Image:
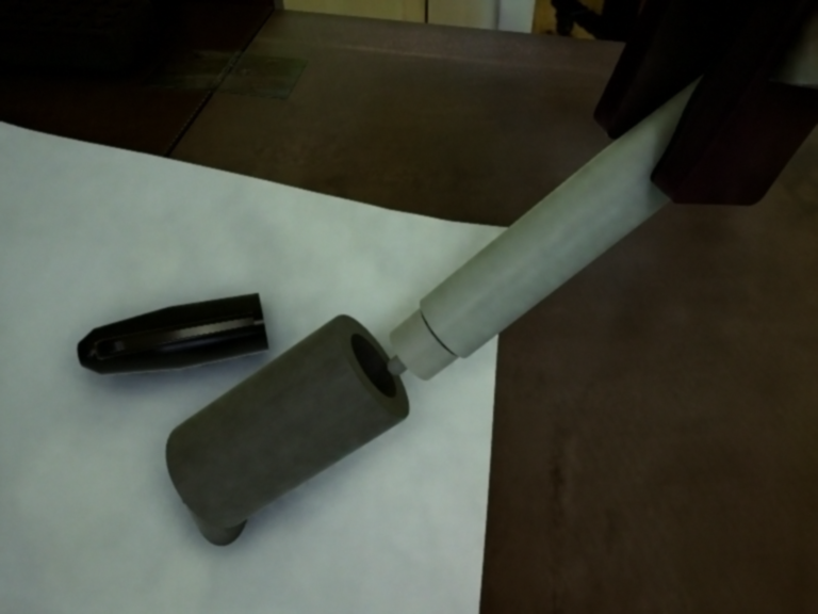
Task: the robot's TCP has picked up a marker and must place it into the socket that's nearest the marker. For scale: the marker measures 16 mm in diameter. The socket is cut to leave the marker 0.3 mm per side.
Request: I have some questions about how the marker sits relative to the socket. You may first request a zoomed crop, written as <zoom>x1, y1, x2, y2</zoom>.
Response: <zoom>230, 210, 540, 520</zoom>
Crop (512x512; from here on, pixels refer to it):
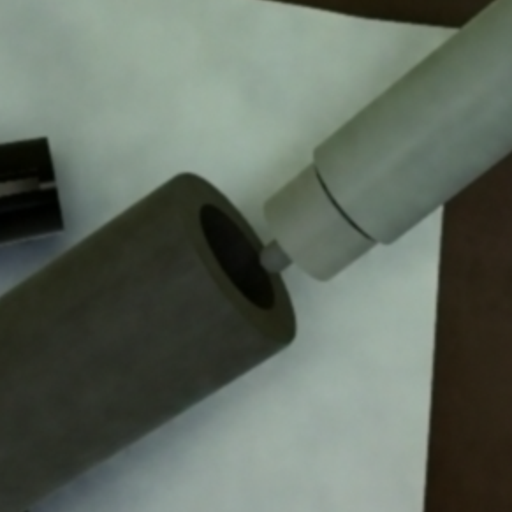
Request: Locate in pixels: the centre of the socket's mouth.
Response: x=238, y=256
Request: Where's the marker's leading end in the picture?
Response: x=263, y=266
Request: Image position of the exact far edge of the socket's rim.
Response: x=253, y=247
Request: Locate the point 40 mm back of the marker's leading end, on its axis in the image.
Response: x=499, y=81
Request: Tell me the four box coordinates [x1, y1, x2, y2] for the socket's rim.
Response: [199, 204, 274, 310]
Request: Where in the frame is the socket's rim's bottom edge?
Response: x=272, y=309
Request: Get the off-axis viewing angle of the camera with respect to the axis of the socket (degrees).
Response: 72°
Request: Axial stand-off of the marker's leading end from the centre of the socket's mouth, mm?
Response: 2 mm
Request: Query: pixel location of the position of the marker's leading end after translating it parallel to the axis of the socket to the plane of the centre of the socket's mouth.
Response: x=254, y=272
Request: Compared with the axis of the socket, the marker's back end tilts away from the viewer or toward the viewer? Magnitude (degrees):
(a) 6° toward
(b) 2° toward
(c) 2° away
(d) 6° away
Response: a
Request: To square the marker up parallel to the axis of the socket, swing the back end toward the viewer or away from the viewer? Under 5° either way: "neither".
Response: away
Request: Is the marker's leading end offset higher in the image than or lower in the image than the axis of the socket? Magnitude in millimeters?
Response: lower, 3 mm
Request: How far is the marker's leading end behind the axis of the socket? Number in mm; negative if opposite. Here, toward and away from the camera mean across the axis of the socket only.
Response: +2
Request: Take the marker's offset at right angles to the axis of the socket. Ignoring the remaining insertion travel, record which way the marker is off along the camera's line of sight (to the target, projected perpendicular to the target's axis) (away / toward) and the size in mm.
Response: Away, 2 mm
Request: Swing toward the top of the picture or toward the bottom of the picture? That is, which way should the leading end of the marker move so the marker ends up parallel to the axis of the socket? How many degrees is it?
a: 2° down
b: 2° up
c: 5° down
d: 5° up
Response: d
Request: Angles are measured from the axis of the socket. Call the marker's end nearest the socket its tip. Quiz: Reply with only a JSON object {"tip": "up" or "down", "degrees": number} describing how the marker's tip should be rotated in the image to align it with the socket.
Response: {"tip": "up", "degrees": 5}
